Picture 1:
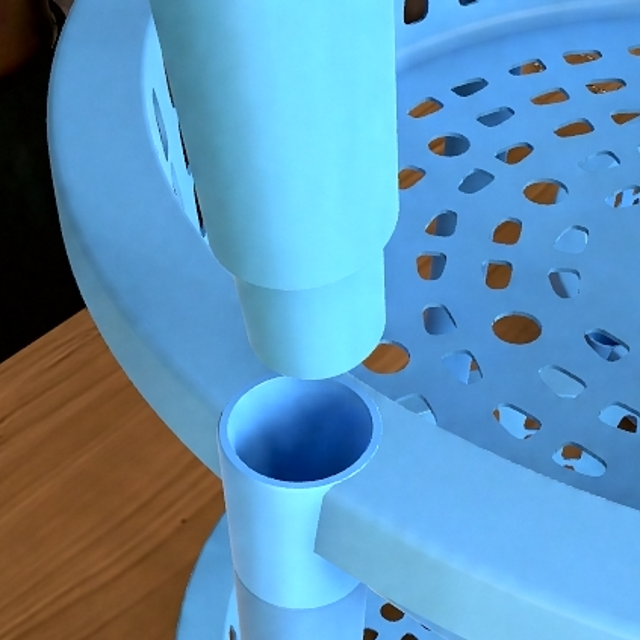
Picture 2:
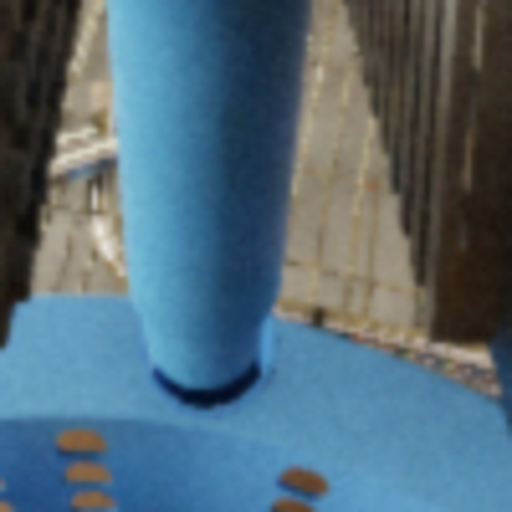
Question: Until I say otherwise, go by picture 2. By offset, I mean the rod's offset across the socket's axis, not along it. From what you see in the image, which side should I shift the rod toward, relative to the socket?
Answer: The right
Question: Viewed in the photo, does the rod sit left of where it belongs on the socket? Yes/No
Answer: Yes
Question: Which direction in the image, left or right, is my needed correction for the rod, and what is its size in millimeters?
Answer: Right, 0.8 mm
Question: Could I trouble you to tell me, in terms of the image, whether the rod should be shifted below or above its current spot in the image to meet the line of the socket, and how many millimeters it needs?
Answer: Above, 2.7 mm
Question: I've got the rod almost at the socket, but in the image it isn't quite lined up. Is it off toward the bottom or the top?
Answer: bottom
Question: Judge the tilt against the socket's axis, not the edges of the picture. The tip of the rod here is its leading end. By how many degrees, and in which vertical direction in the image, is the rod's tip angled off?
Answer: 9° down
